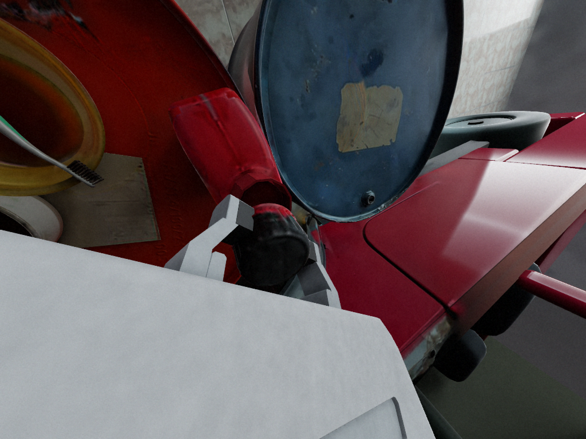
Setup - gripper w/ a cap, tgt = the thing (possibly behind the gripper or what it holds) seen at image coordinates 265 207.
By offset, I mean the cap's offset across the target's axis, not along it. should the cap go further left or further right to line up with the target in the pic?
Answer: further right

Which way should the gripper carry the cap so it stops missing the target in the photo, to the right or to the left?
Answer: It should carry it to the right.

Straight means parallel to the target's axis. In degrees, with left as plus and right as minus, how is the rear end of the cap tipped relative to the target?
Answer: +4°

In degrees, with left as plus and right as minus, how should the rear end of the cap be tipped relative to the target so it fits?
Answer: -4°

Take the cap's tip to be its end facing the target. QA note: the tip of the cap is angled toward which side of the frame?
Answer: Right

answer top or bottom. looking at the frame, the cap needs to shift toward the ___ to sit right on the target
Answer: top

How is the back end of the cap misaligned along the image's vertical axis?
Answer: Tilted down

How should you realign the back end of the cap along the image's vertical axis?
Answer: Tilt it up
